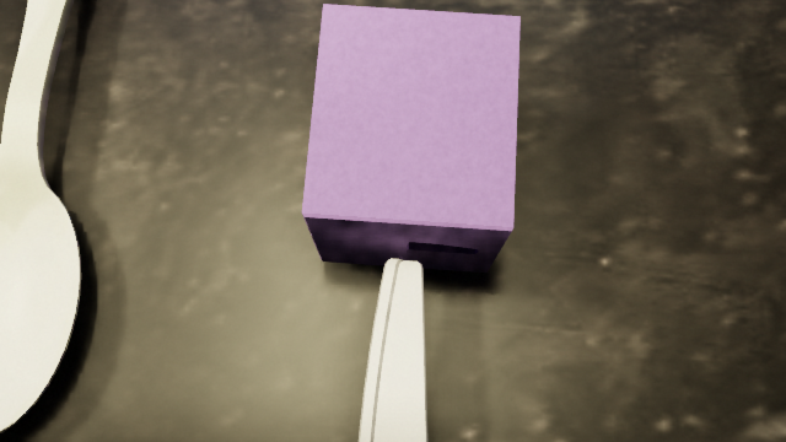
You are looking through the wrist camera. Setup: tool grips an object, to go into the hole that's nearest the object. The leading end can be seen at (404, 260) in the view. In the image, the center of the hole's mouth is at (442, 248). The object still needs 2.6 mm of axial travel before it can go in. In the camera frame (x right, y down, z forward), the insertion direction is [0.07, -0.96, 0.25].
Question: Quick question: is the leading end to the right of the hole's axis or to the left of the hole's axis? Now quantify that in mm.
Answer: left, 7.0 mm

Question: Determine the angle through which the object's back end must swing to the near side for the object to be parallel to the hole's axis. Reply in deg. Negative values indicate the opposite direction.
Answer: -1

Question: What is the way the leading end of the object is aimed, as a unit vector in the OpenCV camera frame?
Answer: [0.07, -0.96, 0.26]

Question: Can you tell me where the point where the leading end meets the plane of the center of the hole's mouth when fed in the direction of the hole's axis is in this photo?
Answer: (405, 247)
